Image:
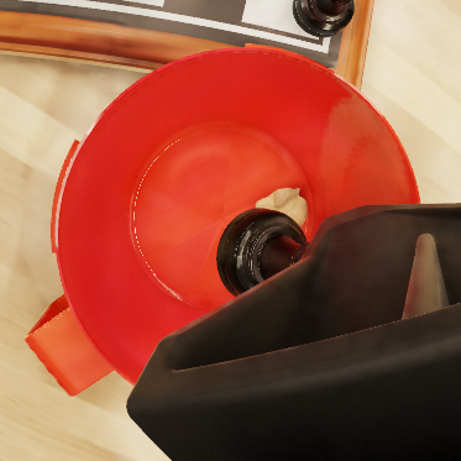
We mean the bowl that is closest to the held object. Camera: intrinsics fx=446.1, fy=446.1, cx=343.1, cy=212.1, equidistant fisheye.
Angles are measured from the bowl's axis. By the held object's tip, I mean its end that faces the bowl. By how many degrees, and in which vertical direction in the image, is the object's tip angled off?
3.0° down
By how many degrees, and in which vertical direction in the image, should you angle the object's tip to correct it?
3.0° up
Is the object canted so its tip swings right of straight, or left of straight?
Left
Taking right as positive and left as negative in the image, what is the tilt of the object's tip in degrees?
-20.3°
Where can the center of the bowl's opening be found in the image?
(253, 245)
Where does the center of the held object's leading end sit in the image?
(258, 255)
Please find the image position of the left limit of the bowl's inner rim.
(59, 257)
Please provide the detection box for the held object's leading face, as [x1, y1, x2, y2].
[215, 207, 296, 302]
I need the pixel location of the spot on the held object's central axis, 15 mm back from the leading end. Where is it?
(285, 261)
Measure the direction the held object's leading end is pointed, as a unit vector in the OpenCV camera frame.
[-0.69, -0.04, 0.72]
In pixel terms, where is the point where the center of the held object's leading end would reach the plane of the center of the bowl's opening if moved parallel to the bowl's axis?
(251, 249)
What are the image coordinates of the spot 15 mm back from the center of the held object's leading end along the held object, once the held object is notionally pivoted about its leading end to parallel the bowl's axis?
(269, 266)
